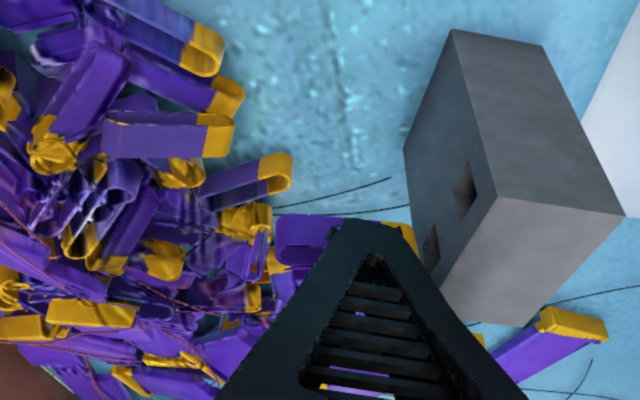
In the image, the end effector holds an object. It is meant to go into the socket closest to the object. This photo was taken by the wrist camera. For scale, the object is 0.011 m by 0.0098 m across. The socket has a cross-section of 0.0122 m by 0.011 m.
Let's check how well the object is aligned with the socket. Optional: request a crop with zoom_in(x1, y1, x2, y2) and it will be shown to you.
zoom_in(280, 190, 470, 380)
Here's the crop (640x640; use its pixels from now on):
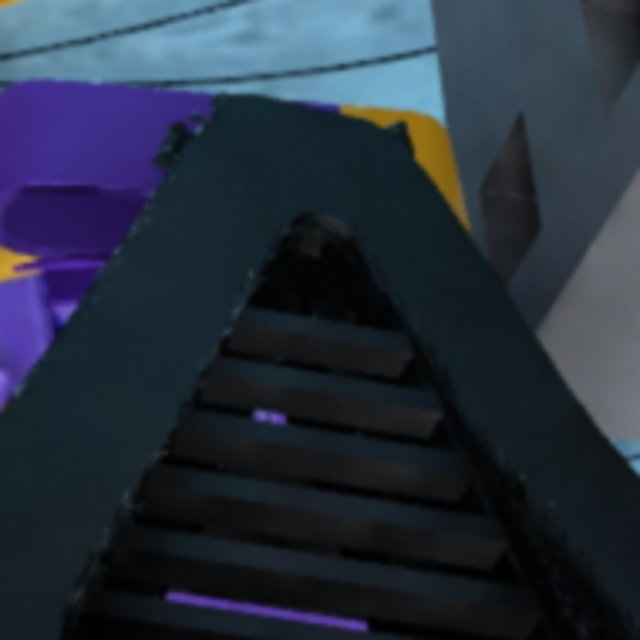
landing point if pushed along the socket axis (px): (496, 206)

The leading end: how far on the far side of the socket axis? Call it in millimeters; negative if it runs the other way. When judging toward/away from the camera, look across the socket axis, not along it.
3.0

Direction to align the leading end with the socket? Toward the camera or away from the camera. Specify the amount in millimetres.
3.0 mm toward

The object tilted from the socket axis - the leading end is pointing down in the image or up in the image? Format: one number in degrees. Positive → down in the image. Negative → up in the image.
-3

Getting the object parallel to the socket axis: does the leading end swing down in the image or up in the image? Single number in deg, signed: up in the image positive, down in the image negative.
-3
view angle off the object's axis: 69 degrees

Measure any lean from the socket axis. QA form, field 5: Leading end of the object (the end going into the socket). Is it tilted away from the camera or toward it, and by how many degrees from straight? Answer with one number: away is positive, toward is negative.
3°

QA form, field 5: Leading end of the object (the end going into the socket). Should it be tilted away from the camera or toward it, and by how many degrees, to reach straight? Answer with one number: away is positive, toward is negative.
-3°

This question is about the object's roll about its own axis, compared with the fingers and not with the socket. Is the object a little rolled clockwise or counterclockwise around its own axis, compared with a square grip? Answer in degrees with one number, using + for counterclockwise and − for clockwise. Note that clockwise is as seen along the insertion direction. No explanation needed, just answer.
0
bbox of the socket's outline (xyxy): [478, 109, 541, 306]
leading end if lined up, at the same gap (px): (469, 202)
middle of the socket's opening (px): (508, 207)

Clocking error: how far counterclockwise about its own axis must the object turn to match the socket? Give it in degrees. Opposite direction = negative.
-1
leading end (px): (458, 201)
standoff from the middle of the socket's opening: 3.4 mm
